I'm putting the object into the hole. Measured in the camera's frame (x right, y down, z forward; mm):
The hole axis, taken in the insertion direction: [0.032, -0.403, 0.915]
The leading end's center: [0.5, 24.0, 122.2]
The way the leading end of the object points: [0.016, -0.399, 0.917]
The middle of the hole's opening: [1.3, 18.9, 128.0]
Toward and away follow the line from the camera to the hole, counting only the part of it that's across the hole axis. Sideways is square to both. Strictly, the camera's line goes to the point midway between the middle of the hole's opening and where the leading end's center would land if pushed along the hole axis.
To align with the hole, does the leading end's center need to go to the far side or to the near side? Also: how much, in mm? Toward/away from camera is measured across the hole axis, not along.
near side, 2 mm

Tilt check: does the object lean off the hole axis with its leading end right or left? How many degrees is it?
left, 0.9°

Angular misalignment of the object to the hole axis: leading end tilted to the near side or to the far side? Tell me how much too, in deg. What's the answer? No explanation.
far side, 0.3°

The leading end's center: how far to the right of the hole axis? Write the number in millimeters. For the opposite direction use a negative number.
0
